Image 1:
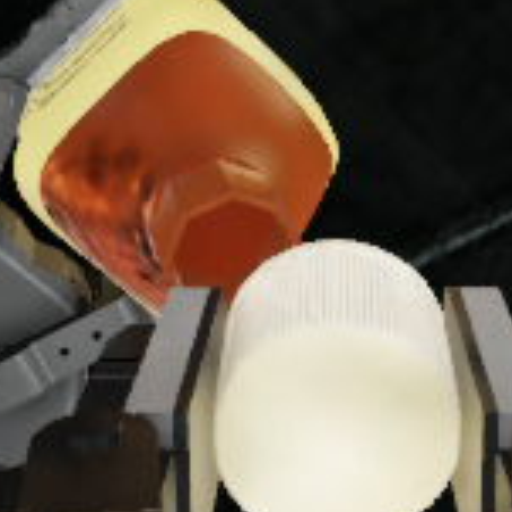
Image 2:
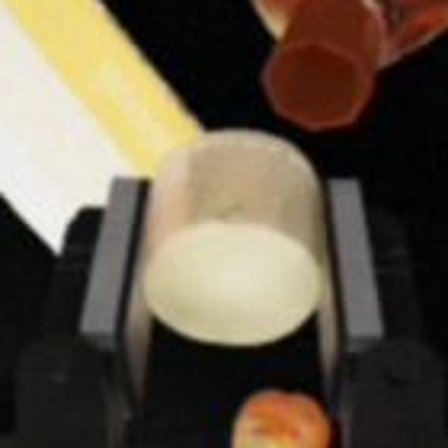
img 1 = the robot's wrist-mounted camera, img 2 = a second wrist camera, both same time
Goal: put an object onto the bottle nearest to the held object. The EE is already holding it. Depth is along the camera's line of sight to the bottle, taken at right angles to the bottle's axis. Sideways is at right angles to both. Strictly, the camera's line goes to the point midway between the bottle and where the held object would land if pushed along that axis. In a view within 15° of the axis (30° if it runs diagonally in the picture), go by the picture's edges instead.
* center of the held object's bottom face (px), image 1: (337, 342)
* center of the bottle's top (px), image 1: (234, 261)
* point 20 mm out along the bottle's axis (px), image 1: (256, 306)
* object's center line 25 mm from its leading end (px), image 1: (338, 439)
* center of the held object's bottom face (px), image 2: (233, 192)
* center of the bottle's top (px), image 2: (315, 85)
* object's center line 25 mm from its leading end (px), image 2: (231, 288)
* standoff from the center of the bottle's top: 37.1 mm
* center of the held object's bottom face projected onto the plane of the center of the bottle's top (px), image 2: (277, 82)
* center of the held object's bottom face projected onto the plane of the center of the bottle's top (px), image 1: (283, 254)
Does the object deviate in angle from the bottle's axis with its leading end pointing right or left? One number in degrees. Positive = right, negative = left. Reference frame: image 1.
14
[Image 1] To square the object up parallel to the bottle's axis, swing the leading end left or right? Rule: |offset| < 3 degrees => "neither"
left
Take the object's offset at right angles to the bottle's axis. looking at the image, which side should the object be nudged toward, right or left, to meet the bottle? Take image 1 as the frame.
left
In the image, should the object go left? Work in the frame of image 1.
Yes
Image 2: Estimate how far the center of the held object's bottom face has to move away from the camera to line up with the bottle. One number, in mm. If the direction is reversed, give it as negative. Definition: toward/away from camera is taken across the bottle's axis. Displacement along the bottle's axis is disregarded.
-2.6
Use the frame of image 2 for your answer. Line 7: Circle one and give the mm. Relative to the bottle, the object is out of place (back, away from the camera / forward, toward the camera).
Back, away from the camera, 2.6 mm
